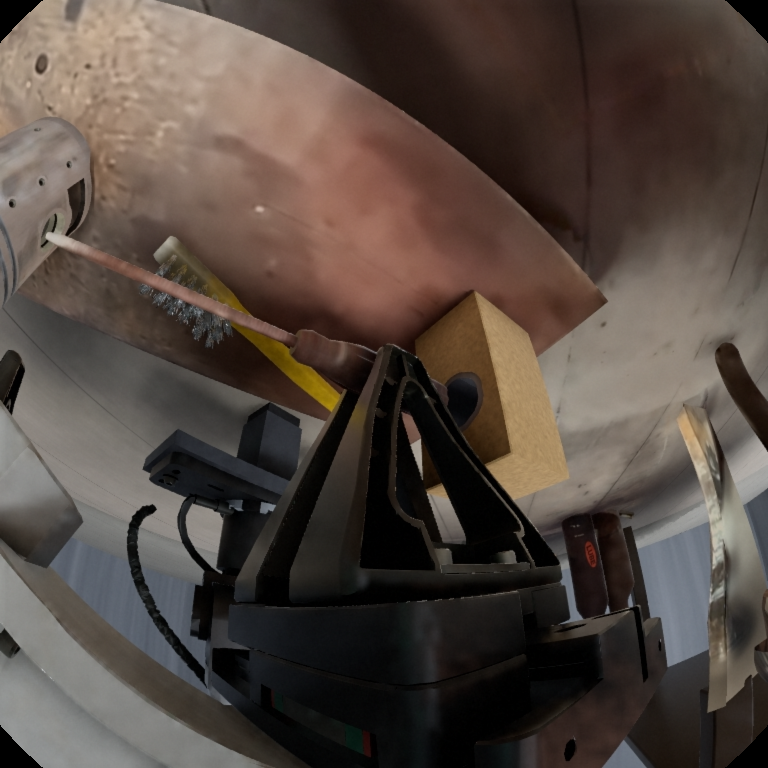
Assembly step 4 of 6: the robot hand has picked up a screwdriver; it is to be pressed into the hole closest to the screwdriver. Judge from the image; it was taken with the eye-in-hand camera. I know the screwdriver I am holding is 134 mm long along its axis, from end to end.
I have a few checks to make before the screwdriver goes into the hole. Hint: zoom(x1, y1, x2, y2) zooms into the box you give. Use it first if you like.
zoom(280, 270, 510, 500)
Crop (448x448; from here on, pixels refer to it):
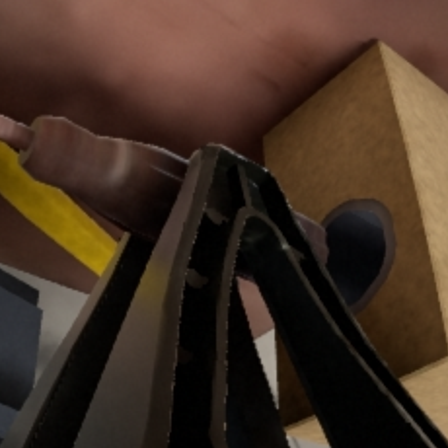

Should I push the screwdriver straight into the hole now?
No. Shift the screwdriver 3 mm toward the top of the picture and 3 mm nearer to the camera. Then push it straight in.

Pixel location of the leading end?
(308, 262)

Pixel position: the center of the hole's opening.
(344, 259)

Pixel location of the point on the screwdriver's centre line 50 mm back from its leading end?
(59, 154)

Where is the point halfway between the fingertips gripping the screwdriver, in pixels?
(203, 191)

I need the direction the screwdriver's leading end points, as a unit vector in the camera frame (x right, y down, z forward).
[0.80, 0.34, 0.50]

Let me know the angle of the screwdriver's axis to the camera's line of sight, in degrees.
51 degrees

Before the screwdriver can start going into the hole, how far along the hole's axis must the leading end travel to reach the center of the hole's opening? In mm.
4 mm

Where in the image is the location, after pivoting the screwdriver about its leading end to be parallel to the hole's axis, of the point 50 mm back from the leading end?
(61, 145)

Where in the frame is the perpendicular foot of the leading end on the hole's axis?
(327, 250)

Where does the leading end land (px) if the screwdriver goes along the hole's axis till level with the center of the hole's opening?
(325, 270)
